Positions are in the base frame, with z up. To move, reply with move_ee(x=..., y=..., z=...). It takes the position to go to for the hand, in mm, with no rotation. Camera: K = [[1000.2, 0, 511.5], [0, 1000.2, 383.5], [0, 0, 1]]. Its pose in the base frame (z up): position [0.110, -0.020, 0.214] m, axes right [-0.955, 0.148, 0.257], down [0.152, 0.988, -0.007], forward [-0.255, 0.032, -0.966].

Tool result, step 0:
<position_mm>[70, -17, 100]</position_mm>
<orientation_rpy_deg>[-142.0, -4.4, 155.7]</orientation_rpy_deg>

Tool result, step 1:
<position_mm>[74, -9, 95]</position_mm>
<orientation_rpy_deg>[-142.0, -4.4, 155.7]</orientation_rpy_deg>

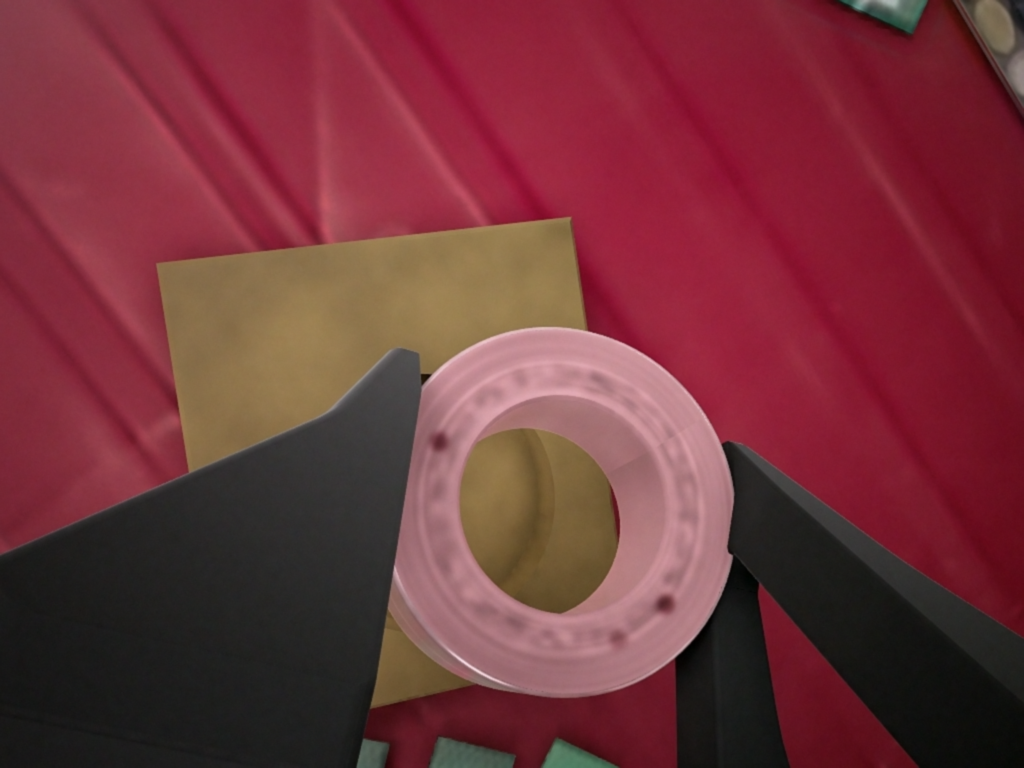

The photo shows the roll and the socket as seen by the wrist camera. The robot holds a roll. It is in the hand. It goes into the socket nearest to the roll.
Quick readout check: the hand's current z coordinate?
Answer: 95 mm
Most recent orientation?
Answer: [-142.0, -4.4, 155.7]
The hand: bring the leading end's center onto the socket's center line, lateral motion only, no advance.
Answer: move_ee(x=80, y=-8, z=95)
